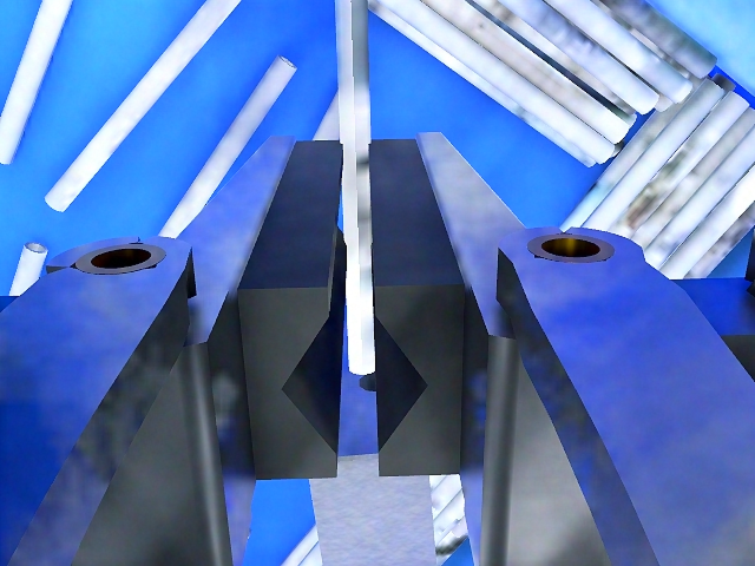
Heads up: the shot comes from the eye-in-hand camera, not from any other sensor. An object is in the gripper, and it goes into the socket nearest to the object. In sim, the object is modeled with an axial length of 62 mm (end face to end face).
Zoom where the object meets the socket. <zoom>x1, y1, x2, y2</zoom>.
<zoom>250, 200, 480, 430</zoom>
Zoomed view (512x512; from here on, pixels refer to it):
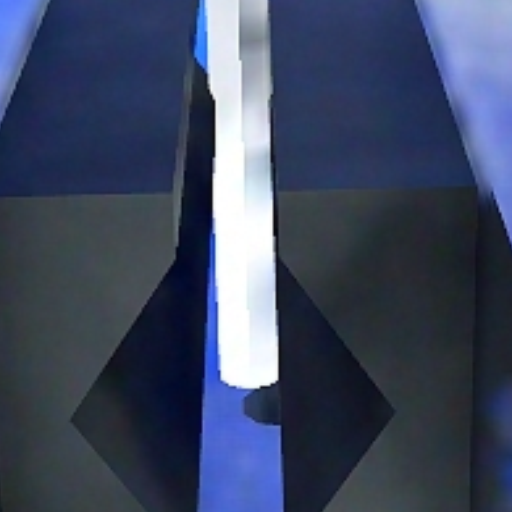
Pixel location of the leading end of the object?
(250, 373)
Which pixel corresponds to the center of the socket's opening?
(286, 401)
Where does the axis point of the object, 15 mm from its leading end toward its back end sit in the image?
(244, 197)
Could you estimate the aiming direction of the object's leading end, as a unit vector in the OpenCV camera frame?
[0.02, 0.93, 0.37]
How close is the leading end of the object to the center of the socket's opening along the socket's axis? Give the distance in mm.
3.2 mm
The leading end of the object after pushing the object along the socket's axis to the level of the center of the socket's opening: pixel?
(254, 407)
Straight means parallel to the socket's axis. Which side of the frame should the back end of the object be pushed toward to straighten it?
Left
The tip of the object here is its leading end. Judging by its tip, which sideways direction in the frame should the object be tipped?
Right
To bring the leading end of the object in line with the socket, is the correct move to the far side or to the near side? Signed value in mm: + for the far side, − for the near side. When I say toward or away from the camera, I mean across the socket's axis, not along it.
0.3
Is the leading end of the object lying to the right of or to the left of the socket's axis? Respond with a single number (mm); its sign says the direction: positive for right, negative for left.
-2.6
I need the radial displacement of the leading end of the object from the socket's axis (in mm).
2.6
